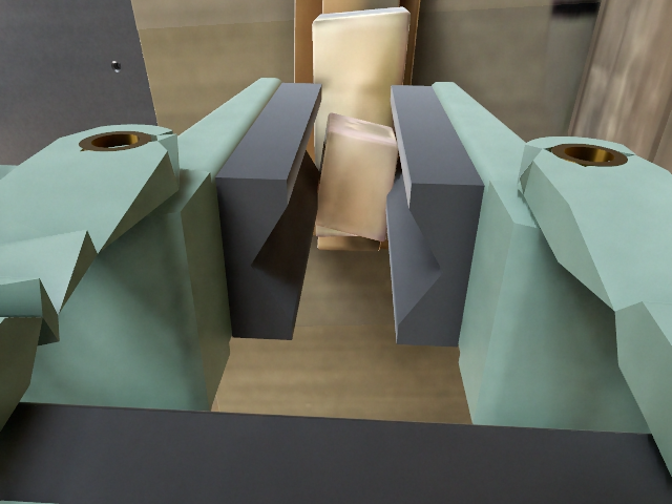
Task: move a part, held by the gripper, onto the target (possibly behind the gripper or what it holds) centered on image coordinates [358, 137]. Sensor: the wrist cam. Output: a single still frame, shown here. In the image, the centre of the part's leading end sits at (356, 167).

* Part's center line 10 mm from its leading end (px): (355, 184)
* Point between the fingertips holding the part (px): (354, 143)
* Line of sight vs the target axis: 16°
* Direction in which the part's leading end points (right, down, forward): [0.05, -0.47, 0.88]
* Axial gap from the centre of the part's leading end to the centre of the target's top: 2.8 mm
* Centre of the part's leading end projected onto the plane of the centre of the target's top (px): (356, 162)
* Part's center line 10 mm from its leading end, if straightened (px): (355, 184)
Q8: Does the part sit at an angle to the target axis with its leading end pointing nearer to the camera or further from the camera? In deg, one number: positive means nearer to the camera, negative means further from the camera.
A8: 0
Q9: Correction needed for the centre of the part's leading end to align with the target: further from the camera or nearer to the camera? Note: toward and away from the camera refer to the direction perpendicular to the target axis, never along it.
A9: Nearer
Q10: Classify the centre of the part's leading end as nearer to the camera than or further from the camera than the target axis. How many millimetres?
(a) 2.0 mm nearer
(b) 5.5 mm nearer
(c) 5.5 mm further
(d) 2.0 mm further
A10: c
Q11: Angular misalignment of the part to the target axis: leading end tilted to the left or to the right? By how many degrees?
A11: 0°
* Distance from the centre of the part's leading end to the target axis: 5.5 mm
